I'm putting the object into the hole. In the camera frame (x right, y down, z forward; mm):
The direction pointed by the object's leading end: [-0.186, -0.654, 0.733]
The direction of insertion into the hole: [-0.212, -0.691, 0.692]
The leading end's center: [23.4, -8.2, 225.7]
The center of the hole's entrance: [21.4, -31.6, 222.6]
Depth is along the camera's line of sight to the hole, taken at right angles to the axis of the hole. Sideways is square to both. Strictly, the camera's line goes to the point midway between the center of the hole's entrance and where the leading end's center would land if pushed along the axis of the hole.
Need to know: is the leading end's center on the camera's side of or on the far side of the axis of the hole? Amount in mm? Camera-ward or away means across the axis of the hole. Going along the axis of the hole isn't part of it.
Far side, 17 mm
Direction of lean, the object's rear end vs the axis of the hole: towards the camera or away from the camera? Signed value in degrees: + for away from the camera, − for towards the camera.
-3
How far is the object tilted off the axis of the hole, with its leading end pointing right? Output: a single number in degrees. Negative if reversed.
0
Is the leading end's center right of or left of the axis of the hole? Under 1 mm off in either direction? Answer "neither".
Left
